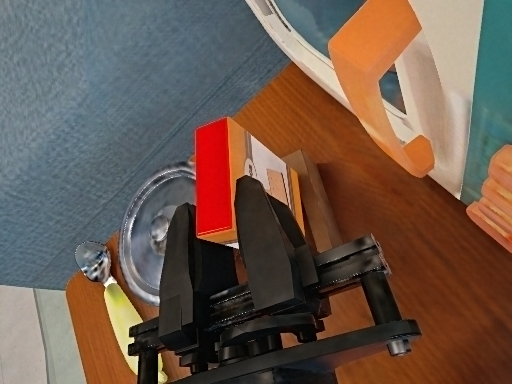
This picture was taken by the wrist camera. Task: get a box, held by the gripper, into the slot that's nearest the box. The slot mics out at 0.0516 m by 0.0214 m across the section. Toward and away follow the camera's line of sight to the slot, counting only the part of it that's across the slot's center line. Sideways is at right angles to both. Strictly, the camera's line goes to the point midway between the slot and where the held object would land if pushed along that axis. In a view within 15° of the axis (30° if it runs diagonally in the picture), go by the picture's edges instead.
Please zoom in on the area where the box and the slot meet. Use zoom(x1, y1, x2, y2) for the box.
zoom(140, 130, 340, 330)
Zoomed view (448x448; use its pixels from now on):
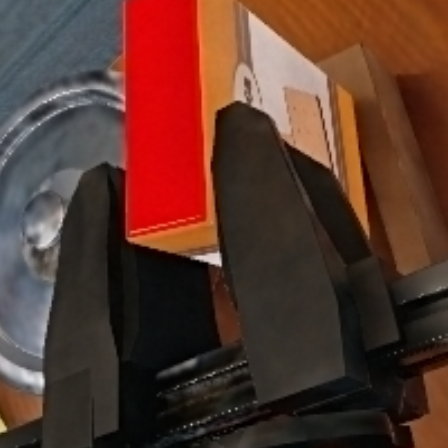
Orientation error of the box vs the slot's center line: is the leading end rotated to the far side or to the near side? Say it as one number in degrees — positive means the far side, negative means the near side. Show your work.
If it were straight, the box would be seen about 26° from end-on
It's seen about 27° from end-on
Its back end leans 27 - 26 = 1° to the far side, so its leading end points to the near side
Answer: -1
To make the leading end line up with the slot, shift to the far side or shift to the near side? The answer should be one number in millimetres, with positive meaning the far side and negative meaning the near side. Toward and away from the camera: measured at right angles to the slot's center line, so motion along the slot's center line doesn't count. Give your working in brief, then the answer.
Leading end at (333, 190), slot at (331, 188)
Gap along the axis ≈ 2.8 mm
Pushed straight in, it lands at (337, 192)
Its miss has a component of 7.5 px to the near side
Scale that way ≈ 3.5 px/mm
Offset = 7.5 / 3.5 = 2.1 mm
Answer: 2.1
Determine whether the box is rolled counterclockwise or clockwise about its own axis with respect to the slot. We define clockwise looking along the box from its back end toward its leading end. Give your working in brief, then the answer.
Across its leading end, its midline runs from (323, 104) to (343, 284)
Matched to the slot, that would run from (310, 108) to (357, 281)
So it's rolled about 9° clockwise
Answer: Clockwise
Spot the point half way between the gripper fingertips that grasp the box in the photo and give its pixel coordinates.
(202, 165)
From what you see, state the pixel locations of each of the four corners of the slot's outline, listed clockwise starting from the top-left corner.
(273, 116), (341, 85), (398, 271), (319, 297)
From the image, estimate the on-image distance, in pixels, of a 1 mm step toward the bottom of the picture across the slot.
3.9
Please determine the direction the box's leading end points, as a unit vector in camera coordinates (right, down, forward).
[0.49, 0.27, 0.83]
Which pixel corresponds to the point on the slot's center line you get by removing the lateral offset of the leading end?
(326, 186)
